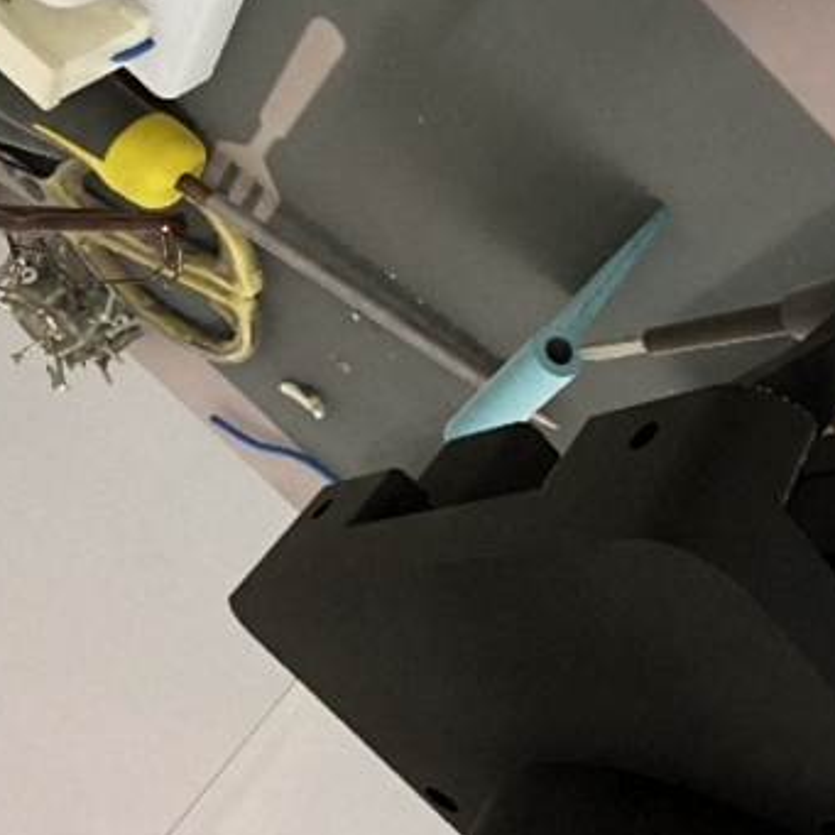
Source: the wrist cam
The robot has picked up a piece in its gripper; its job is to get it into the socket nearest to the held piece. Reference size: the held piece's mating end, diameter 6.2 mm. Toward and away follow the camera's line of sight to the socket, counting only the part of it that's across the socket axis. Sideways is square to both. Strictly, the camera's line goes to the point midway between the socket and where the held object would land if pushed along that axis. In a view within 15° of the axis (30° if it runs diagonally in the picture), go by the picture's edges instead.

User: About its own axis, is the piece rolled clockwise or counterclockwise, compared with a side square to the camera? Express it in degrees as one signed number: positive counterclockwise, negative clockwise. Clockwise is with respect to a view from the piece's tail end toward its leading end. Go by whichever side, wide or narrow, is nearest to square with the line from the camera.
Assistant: 35.9
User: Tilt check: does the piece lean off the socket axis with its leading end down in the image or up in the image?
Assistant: Up
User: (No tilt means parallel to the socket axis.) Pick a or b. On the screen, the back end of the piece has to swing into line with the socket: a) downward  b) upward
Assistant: b
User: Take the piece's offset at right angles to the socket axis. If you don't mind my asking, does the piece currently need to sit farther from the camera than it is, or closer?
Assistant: closer
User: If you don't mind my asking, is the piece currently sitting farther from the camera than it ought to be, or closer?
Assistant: farther
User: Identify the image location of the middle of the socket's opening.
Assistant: (559, 351)
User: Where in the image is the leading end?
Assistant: (579, 354)
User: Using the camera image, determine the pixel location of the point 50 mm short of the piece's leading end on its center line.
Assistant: (716, 328)
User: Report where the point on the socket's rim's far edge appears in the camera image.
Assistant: (568, 343)
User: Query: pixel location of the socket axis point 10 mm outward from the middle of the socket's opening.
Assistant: (577, 333)
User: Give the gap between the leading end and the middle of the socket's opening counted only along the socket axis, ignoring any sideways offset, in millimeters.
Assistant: 3 mm
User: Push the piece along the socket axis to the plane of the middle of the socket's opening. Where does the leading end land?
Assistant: (572, 359)
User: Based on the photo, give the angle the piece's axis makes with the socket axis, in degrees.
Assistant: 18.6°
